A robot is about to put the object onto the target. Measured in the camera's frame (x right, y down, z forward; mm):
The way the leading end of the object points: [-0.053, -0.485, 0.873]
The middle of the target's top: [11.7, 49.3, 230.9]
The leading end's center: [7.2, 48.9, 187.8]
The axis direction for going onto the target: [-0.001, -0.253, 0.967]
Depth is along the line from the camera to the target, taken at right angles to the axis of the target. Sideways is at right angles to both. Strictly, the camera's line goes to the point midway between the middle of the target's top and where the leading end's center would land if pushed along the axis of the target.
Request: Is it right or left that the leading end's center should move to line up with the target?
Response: right
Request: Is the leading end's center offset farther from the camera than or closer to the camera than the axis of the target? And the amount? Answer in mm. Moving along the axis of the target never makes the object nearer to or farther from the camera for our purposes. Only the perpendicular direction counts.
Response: closer, 11.7 mm
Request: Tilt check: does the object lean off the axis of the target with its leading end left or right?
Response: left
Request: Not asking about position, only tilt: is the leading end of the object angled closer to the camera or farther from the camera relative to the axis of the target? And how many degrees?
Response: closer, 14.6 degrees
